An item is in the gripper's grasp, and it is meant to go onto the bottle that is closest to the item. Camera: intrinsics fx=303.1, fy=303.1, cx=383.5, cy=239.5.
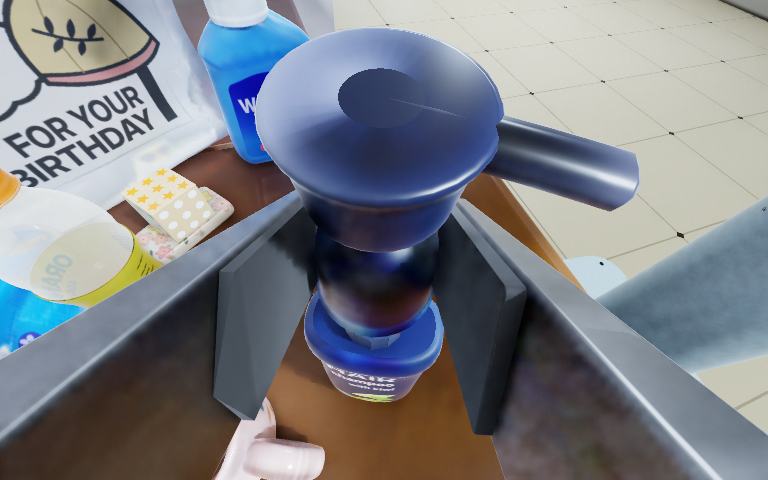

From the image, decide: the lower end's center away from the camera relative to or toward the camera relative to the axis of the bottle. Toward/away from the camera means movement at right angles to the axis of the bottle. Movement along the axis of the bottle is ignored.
Toward
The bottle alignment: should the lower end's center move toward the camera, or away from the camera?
Away
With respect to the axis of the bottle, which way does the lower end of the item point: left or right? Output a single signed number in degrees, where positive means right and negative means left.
0
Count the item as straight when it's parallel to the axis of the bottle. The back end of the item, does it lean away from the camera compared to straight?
No
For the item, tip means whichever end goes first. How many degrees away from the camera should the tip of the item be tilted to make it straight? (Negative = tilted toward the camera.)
-7°
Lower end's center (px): (376, 275)
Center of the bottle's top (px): (375, 307)
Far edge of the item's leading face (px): (378, 224)
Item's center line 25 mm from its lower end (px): (377, 245)
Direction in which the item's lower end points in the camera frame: [-0.03, 0.45, 0.89]
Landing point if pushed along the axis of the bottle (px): (374, 319)
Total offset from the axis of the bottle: 6 mm
